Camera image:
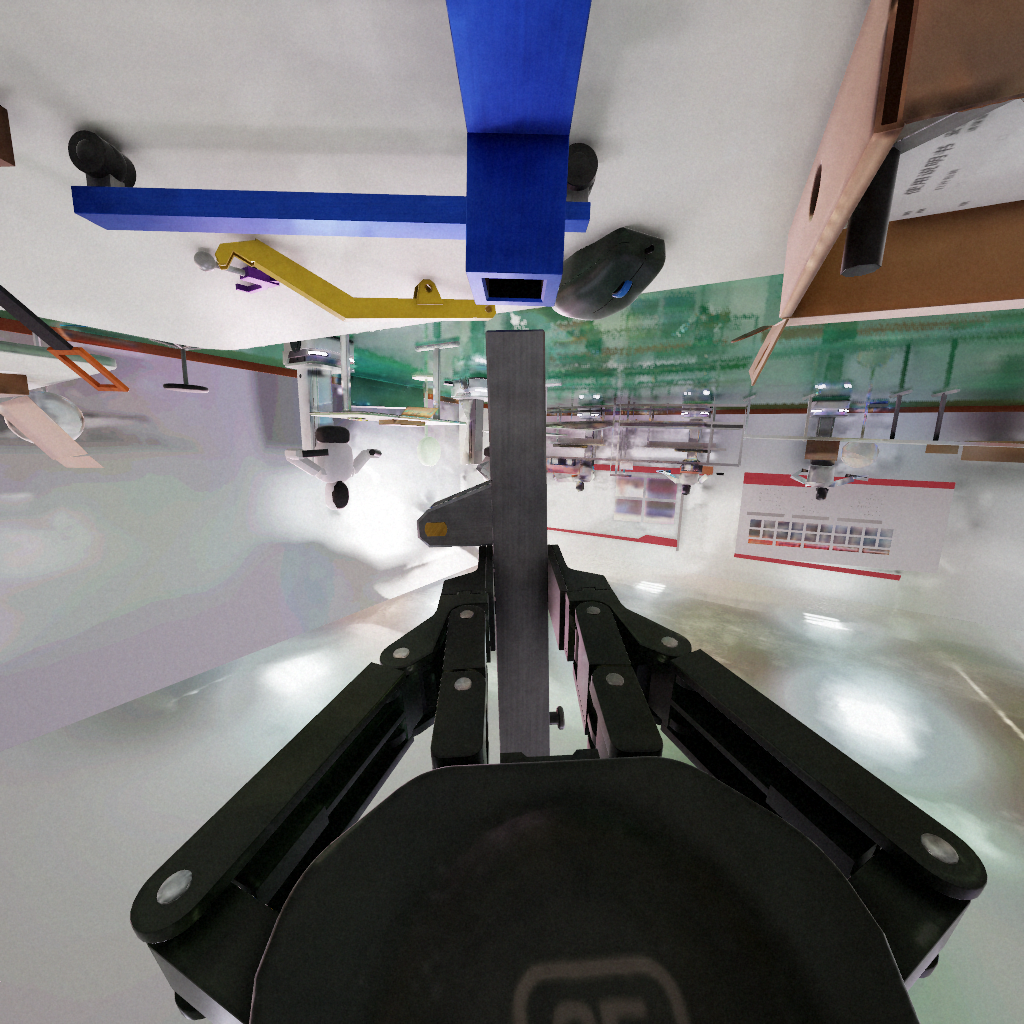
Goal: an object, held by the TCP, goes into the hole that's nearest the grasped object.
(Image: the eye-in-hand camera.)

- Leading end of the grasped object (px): [514, 336]
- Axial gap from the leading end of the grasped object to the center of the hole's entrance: 17.6 mm
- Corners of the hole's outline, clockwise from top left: [482, 278], [545, 280], [541, 301], [487, 300]
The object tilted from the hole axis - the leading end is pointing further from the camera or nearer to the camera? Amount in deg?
0°
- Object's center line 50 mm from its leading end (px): [517, 476]
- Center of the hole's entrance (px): [514, 290]
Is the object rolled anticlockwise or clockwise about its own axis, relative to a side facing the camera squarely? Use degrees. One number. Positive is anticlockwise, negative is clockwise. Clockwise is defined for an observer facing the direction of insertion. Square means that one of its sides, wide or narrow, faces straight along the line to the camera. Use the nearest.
-3
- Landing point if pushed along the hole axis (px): [515, 283]
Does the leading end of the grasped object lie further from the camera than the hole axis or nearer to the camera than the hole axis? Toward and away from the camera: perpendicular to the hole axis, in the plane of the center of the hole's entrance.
Nearer
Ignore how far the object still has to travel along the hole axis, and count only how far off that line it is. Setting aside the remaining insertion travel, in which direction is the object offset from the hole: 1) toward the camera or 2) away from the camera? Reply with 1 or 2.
1
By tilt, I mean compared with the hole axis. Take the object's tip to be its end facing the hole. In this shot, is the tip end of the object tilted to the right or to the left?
It's tilted to the left.
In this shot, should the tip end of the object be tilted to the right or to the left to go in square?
It should be tilted to the right.
